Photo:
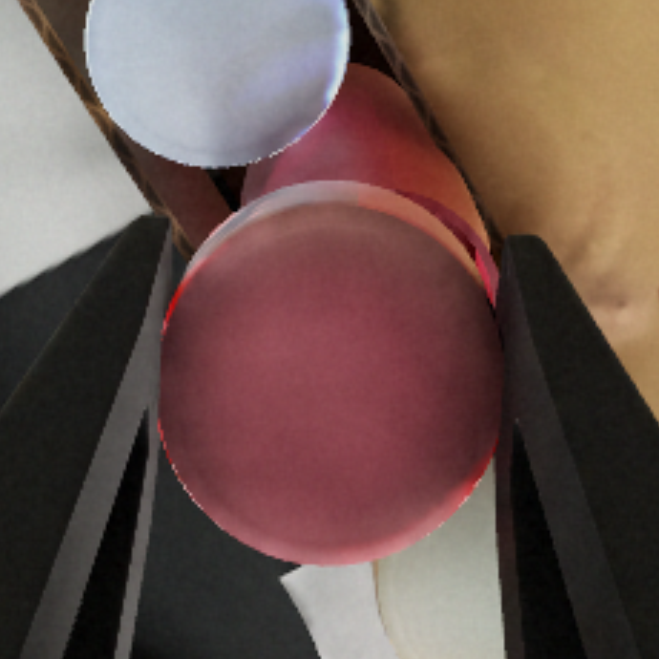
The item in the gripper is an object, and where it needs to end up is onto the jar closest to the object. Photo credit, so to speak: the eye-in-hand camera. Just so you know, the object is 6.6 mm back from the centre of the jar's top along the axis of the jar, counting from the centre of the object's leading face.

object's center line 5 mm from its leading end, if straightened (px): [335, 376]
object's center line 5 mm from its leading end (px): [331, 368]
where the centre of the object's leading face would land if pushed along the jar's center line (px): [326, 315]

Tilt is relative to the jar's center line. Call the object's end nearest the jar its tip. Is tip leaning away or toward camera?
away

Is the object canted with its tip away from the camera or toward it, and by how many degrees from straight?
Tip away from the camera, 10°
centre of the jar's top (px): [376, 315]

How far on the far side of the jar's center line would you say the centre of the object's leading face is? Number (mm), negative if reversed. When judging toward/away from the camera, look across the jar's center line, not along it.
-0.9

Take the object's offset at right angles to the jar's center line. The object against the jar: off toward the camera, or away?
toward the camera
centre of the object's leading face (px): [331, 349]

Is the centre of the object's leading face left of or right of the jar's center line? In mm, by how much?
left, 4.7 mm

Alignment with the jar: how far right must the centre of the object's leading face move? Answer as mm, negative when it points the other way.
4.7

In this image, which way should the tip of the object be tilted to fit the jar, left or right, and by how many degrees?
Left, 3 degrees

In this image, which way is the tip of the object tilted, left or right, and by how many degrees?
Right, 3 degrees
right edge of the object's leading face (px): [494, 316]
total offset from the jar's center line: 4.8 mm
